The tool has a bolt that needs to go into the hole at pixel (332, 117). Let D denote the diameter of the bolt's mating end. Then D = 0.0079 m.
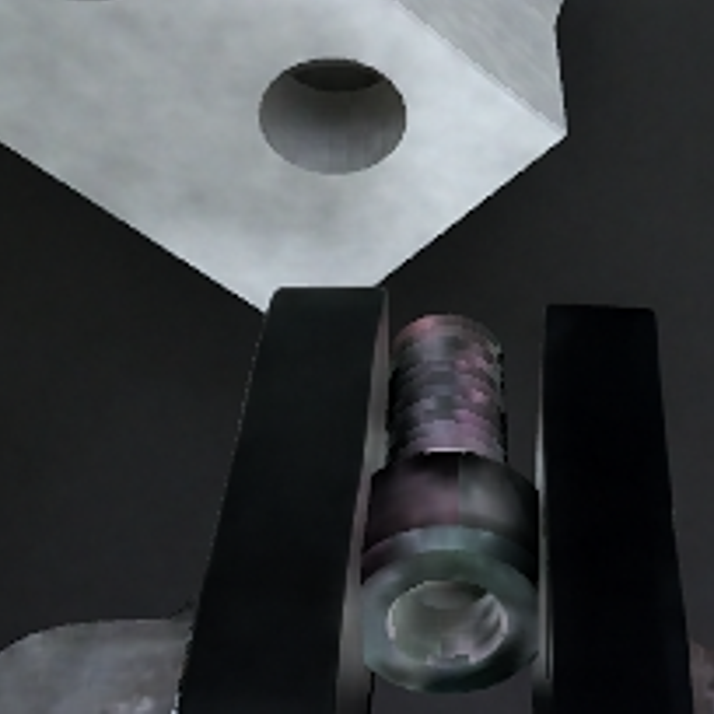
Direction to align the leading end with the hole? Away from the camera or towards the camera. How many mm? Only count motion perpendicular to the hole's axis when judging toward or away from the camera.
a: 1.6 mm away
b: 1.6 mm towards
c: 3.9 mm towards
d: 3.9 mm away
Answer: c
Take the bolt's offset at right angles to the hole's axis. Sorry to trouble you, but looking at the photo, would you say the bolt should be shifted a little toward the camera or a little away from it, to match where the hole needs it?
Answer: toward
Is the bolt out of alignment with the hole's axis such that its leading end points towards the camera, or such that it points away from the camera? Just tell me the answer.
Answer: Away
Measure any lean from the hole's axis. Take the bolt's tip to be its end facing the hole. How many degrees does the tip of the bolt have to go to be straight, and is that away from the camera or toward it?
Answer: 8°, toward the camera
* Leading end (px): (445, 361)
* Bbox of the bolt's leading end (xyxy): [387, 314, 502, 406]
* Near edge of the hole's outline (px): (332, 57)
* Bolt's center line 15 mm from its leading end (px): (446, 516)
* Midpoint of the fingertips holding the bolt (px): (454, 408)
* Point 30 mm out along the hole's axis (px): (315, 411)
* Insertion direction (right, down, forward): [-0.02, -0.58, 0.81]
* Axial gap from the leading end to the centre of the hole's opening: 21.8 mm
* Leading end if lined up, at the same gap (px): (320, 319)
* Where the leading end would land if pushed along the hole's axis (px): (440, 157)
